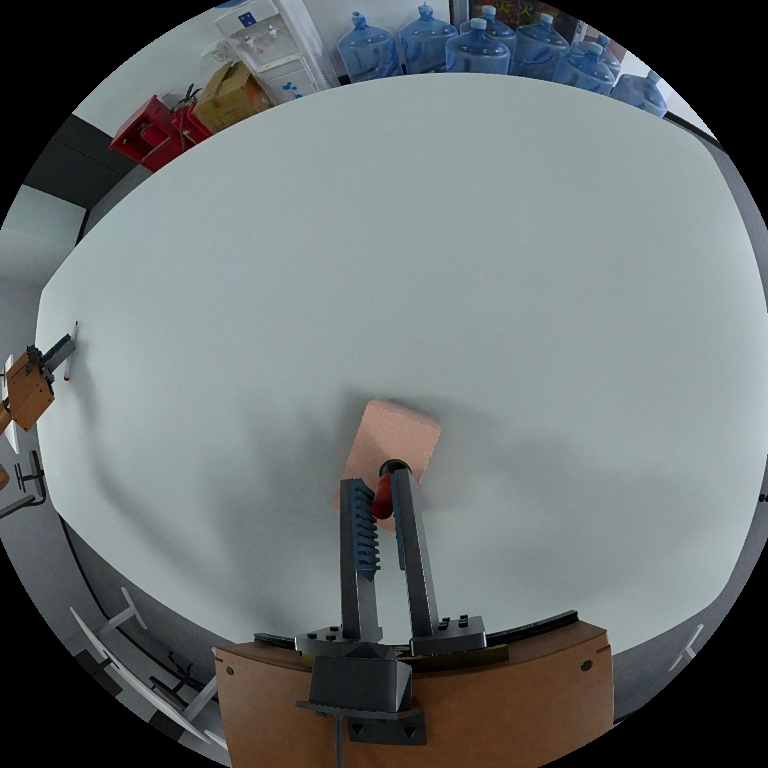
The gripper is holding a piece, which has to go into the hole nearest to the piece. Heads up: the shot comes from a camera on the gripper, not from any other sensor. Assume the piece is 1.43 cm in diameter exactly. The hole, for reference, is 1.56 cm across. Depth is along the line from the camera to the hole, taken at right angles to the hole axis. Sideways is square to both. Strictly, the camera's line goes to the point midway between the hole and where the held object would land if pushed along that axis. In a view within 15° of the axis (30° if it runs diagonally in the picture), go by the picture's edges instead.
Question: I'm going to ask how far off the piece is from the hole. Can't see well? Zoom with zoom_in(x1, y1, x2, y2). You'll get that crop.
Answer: zoom_in(350, 440, 450, 540)
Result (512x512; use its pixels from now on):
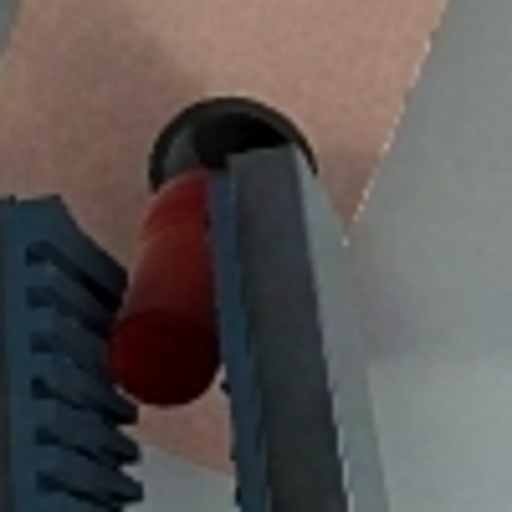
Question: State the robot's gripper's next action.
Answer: Shift the piece 4 mm closer to the camera. Then push it straight in.
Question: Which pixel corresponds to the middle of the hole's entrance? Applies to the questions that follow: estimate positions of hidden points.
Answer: (232,177)
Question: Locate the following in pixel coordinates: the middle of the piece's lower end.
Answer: (210,228)
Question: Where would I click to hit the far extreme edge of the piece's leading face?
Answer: (186,282)
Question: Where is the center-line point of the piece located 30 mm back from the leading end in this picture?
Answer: (165,350)
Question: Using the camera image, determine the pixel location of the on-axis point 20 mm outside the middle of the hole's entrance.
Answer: (204,241)
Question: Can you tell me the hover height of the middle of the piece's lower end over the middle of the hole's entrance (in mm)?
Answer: 8 mm
